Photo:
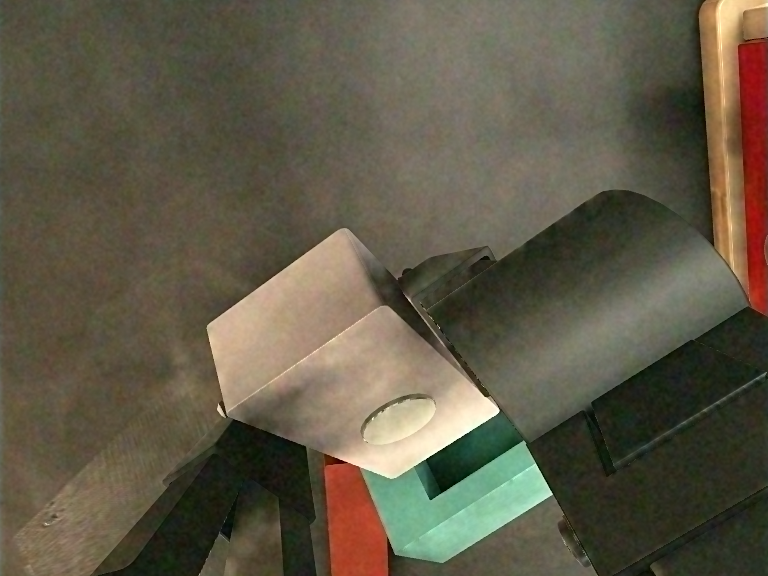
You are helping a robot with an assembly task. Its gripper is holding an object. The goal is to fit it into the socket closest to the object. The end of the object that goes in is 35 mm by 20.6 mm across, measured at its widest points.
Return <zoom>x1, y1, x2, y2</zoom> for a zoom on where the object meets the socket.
<zoom>190, 146, 620, 576</zoom>
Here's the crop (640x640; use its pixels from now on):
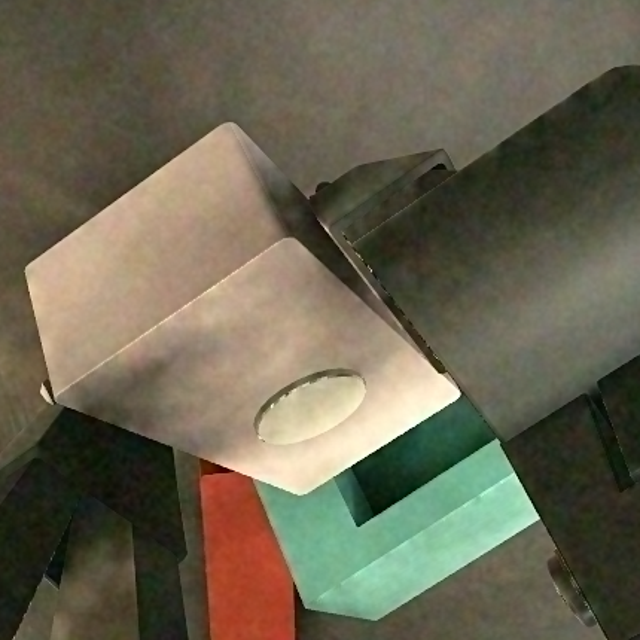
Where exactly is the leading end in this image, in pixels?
[357, 398]
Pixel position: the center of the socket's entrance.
[405, 434]
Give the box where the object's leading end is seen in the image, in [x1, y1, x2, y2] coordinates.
[262, 305, 463, 497]
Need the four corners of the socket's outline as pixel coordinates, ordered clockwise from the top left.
[313, 437], [451, 345], [507, 431], [357, 528]
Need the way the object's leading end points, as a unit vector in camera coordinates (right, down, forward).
[0.45, 0.44, 0.78]
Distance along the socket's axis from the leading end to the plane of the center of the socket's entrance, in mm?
22.1 mm
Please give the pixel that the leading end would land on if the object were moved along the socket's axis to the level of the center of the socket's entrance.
[397, 427]
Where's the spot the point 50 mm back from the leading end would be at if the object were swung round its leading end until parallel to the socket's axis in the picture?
[220, 300]
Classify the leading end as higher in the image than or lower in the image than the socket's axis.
Higher
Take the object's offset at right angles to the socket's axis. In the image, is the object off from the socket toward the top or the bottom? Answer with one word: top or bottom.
top
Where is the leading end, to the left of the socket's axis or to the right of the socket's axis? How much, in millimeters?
Left, 1.6 mm
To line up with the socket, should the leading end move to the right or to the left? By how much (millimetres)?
Right, 1.6 mm
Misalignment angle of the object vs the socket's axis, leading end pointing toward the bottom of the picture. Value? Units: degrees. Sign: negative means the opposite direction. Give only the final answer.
-1
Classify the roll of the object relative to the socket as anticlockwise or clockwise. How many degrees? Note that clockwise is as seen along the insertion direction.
Clockwise, 1°
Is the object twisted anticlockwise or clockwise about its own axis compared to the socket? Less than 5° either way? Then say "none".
none
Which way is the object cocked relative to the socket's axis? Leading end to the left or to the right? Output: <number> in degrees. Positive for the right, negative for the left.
0
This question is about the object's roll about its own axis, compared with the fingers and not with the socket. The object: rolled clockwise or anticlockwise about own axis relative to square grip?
Clockwise
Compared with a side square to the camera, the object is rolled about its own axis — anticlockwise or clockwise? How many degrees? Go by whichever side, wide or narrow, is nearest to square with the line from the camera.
Clockwise, 27°
